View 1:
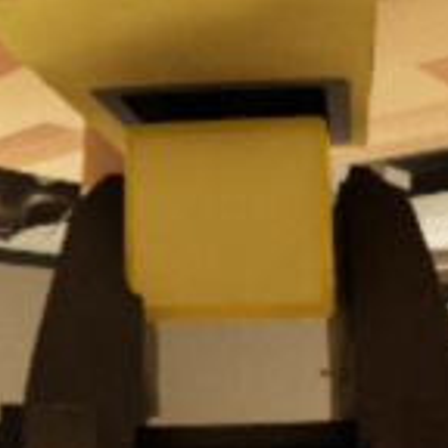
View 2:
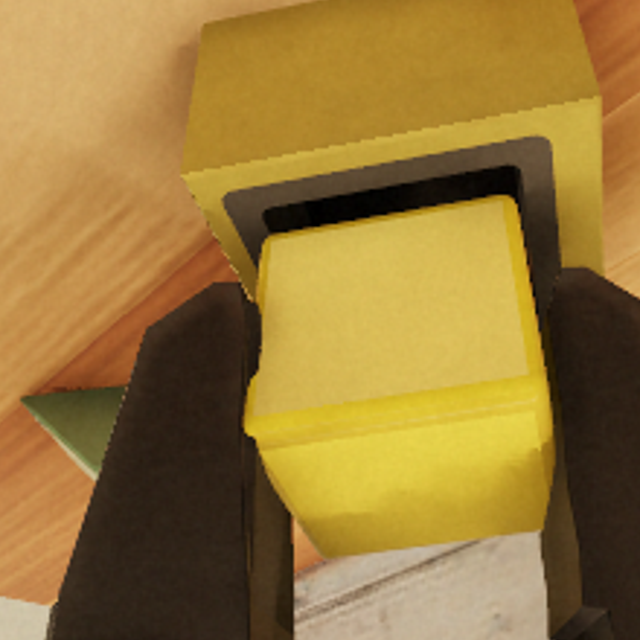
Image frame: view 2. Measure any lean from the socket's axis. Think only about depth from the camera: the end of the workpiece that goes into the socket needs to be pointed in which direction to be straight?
Toward the camera
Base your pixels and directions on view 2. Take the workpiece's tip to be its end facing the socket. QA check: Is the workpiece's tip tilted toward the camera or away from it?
The tip is tilted 3.4° away from the camera.
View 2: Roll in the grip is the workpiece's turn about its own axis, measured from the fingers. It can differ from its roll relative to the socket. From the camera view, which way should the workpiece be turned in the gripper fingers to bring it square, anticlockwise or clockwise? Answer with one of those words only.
clockwise
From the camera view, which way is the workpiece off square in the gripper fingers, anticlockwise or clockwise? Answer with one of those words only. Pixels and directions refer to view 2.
anticlockwise
